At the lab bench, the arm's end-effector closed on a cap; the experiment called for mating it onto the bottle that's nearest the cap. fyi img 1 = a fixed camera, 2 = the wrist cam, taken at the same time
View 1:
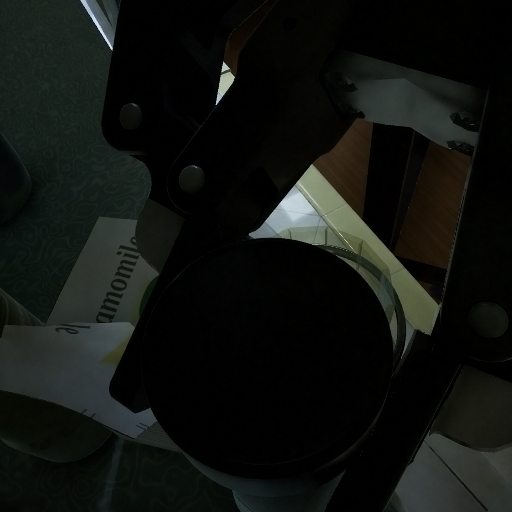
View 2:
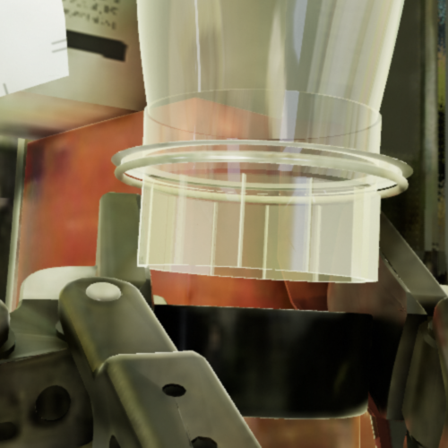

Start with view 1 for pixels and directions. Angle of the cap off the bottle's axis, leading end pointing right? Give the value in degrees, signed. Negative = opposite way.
-1
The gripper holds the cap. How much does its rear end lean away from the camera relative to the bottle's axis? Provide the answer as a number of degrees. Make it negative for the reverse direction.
0
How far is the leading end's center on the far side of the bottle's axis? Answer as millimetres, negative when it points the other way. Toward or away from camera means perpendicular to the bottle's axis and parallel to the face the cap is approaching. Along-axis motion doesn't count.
-19
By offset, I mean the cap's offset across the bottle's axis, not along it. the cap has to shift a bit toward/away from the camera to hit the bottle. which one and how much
away, 19 mm
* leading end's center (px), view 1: (270, 372)
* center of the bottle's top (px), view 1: (310, 289)
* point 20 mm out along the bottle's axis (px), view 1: (308, 235)
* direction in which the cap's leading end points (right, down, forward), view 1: [0.10, 0.54, 0.83]
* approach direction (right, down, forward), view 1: [0.12, 0.55, 0.83]
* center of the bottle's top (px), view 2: (252, 274)
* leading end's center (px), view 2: (247, 308)
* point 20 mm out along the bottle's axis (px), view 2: (245, 413)
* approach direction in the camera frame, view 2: [0.07, -0.99, 0.13]
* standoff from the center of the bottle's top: 5 mm
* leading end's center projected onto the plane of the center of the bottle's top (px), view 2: (249, 279)
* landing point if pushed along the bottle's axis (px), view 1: (273, 381)
